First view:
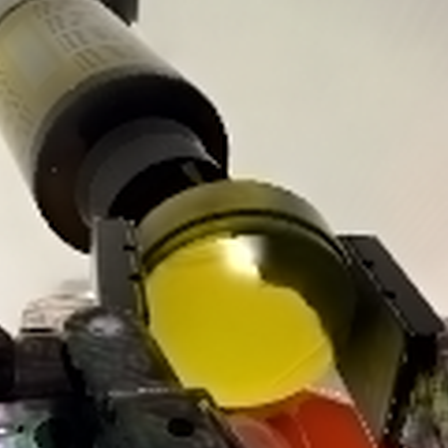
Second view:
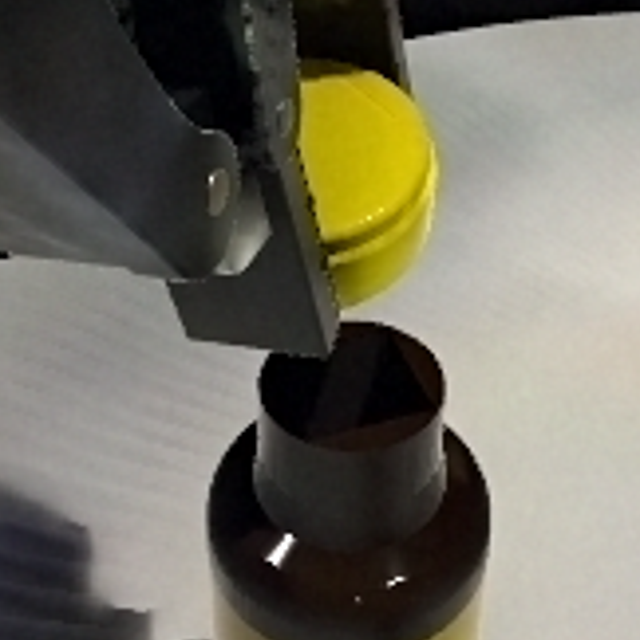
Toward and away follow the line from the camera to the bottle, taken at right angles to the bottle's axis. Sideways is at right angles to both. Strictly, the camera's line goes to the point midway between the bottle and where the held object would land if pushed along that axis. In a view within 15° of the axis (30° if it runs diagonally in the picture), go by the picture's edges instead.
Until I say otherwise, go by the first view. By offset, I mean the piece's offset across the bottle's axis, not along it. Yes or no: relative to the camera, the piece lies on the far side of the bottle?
No

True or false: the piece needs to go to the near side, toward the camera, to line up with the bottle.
False

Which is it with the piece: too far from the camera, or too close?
Too close to the camera, 8.1 mm.

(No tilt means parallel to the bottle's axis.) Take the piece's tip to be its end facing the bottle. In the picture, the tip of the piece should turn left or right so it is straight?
left

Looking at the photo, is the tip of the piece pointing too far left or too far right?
It's pointing too far right.
